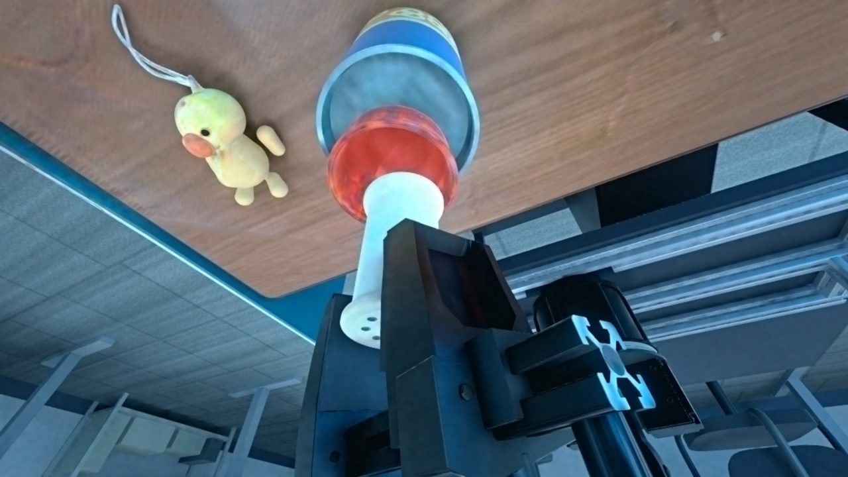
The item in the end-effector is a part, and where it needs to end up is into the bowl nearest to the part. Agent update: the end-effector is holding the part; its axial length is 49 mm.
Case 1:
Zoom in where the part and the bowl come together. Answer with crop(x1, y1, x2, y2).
crop(270, 40, 530, 300)
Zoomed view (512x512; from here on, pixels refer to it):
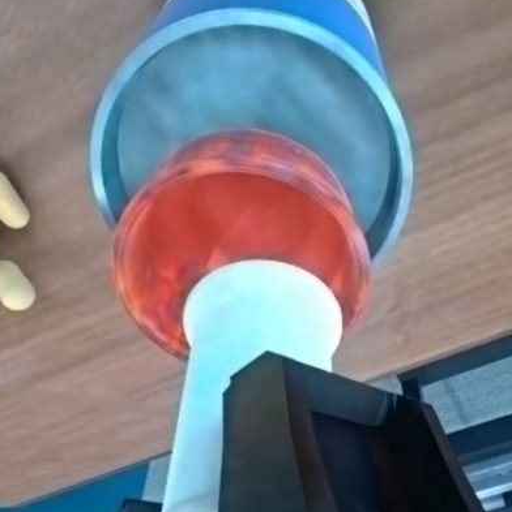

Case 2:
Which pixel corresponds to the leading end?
[263, 323]

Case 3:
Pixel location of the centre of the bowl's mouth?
[242, 284]

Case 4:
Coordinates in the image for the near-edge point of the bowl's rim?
[250, 173]

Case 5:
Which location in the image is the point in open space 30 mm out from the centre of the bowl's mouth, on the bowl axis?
[228, 401]

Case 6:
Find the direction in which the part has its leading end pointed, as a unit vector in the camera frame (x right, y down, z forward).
[0.00, -0.75, 0.66]

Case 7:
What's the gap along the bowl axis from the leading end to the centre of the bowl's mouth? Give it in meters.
0.003 m

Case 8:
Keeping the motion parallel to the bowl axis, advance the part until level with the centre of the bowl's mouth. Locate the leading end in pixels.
[264, 313]

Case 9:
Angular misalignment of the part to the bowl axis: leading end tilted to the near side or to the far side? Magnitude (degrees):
Near side, 4°

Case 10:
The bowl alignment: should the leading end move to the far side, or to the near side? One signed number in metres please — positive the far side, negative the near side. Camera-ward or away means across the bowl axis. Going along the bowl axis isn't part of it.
-0.006

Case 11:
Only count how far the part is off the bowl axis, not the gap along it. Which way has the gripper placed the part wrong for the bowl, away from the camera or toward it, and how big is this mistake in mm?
Away from the camera, 6 mm.

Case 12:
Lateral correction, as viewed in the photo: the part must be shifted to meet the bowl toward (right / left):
Left

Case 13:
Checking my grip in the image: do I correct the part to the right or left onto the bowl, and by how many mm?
Left, 5 mm

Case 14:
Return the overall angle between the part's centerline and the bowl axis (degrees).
4°
